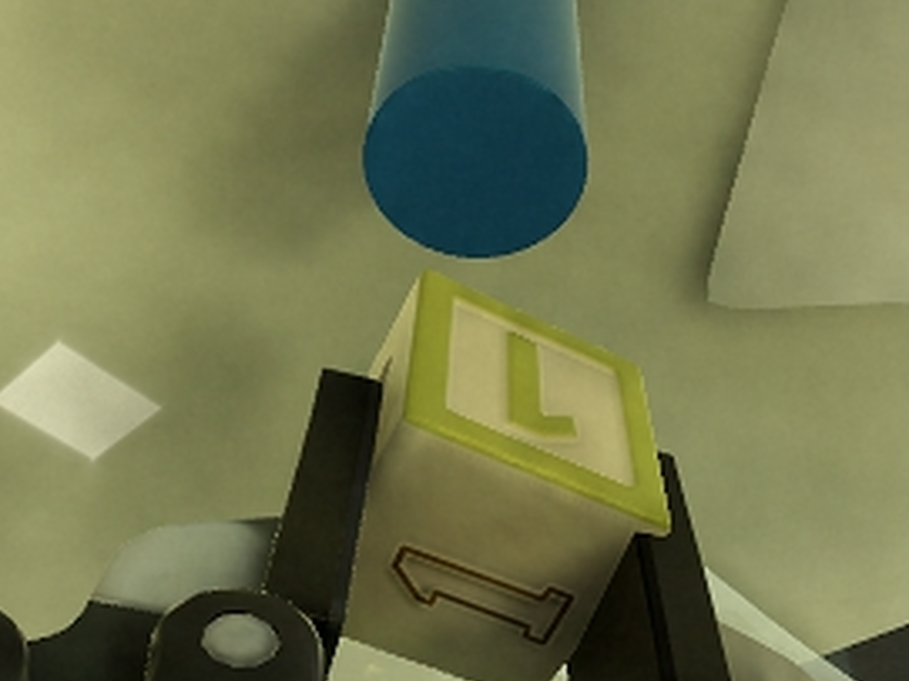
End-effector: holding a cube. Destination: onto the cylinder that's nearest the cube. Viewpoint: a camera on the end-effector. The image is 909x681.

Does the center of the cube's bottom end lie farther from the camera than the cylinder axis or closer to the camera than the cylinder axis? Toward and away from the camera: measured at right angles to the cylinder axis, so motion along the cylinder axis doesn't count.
Farther

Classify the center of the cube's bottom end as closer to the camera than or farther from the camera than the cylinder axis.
Farther

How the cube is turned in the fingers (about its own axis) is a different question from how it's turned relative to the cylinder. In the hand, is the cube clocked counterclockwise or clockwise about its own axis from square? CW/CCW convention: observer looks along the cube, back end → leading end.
Clockwise

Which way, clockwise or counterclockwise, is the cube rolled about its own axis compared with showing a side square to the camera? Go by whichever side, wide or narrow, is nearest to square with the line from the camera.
Clockwise

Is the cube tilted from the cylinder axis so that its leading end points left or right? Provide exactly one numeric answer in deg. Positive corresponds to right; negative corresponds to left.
0

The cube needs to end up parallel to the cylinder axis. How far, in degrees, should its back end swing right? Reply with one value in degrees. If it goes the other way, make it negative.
0

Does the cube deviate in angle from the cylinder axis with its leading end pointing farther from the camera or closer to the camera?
Farther

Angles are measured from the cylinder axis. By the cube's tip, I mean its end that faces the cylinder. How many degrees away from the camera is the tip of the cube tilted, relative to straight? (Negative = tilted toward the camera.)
10°
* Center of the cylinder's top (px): [475, 171]
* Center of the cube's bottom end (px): [480, 408]
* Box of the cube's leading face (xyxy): [326, 263, 645, 530]
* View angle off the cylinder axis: 34 degrees
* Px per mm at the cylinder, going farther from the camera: 6.7
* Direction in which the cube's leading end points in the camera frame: [0.01, -0.59, 0.80]
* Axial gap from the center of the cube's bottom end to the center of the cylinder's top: 24 mm
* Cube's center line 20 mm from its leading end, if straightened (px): [476, 537]
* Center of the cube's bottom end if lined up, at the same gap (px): [469, 293]
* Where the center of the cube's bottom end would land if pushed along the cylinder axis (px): [484, 284]
